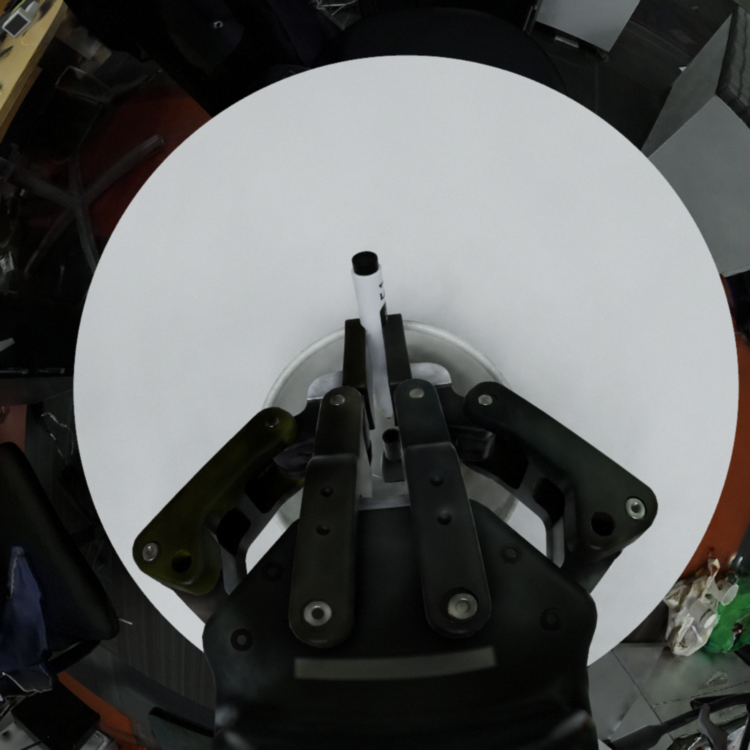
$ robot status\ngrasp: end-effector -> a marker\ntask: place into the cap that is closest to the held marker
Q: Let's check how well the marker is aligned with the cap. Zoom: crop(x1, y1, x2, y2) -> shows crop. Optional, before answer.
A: crop(360, 370, 460, 470)
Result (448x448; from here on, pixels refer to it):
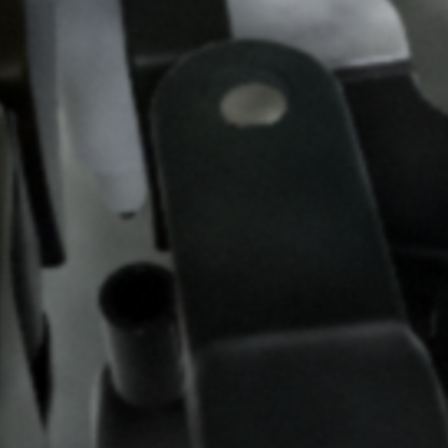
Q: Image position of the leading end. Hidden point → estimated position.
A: (128, 218)
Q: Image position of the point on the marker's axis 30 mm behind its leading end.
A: (102, 48)
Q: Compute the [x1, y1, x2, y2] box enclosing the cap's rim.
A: [109, 270, 172, 322]
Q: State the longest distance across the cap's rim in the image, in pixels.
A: 63 px
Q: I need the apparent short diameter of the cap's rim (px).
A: 51 px
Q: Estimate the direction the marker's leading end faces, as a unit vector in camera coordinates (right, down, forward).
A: [0.11, 0.64, 0.76]
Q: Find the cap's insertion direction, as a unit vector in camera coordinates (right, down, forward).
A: [0.12, 0.68, 0.72]
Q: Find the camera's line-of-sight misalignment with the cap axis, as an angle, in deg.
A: 34°
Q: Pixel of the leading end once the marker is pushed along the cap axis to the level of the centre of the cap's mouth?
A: (142, 307)
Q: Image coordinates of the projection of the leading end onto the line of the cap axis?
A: (126, 205)
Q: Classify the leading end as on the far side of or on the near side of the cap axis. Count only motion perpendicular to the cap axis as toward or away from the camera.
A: Near side
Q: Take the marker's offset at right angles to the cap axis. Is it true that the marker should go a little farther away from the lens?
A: Yes
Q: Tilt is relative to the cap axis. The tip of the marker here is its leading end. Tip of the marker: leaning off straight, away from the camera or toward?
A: Away
